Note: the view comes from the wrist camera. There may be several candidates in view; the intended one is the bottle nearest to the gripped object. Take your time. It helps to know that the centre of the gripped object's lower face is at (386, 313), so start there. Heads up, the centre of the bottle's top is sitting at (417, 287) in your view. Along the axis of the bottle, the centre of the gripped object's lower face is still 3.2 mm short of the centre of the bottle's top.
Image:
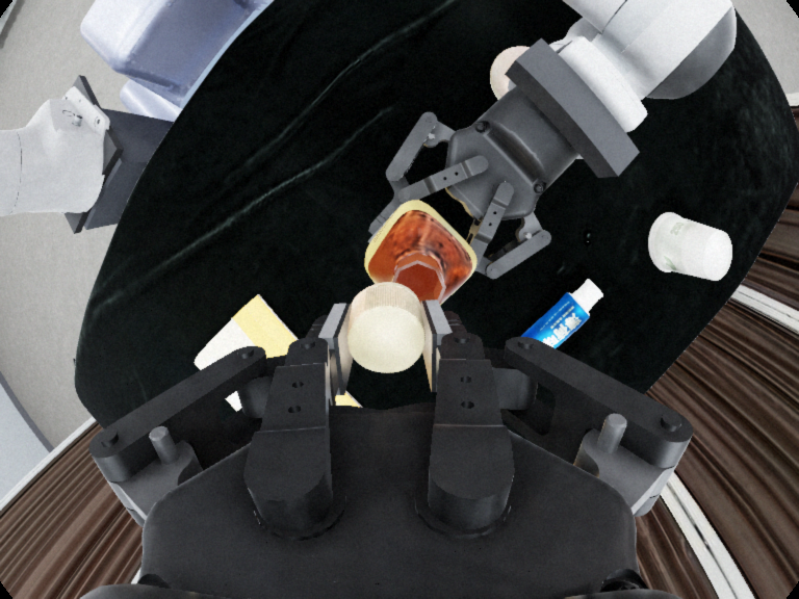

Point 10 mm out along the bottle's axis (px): (417, 294)
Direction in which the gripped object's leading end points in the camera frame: [-0.03, -0.38, 0.93]
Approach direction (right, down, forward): [0.06, -0.30, 0.95]
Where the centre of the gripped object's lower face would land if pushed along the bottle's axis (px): (386, 311)
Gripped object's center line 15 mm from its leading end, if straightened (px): (382, 326)

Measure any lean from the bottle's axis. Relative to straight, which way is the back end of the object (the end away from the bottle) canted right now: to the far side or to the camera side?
Far side

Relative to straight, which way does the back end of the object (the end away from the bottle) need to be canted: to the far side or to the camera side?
Camera side

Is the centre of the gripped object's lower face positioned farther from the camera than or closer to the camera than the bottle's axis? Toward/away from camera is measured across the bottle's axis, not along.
Farther

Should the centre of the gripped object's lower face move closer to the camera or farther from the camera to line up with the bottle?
Closer

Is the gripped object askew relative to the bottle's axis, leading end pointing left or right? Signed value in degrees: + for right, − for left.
-6
